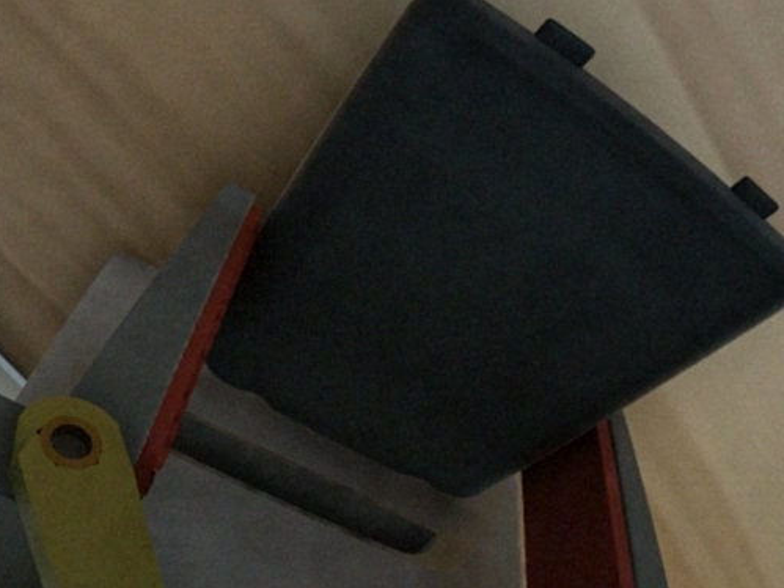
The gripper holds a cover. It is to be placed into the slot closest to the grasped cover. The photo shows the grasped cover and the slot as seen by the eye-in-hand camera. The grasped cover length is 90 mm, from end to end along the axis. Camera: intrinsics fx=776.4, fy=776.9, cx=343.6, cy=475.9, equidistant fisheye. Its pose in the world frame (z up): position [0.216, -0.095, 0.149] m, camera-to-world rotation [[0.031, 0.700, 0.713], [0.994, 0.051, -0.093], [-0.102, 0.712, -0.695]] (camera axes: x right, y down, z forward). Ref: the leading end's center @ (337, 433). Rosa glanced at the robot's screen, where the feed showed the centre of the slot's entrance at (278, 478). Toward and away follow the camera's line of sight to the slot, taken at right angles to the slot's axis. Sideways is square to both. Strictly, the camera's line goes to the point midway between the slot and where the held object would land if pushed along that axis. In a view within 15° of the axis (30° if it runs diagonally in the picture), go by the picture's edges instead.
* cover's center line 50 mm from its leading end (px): (486, 296)
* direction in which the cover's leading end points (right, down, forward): [-0.45, 0.36, 0.82]
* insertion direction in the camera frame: [-0.48, 0.58, 0.66]
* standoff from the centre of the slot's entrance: 2.0 mm
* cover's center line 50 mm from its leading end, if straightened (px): (484, 242)
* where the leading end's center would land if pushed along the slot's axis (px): (332, 439)
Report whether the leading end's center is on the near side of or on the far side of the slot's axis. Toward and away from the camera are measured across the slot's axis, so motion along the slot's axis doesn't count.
far side
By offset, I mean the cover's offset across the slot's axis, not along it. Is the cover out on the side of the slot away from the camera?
Yes
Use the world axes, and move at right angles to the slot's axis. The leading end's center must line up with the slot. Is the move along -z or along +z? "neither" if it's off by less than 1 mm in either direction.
+z
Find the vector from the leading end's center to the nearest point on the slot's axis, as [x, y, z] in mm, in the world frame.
[-4.6, -7.8, 15.9]
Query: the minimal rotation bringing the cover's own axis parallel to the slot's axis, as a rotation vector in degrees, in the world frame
[-8, -13, 1]
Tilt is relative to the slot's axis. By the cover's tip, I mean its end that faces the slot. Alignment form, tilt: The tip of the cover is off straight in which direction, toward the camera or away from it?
The tip is off straight by 14° away from the camera.
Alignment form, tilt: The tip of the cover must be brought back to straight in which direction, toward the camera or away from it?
The tip must be brought back 14° toward the camera.
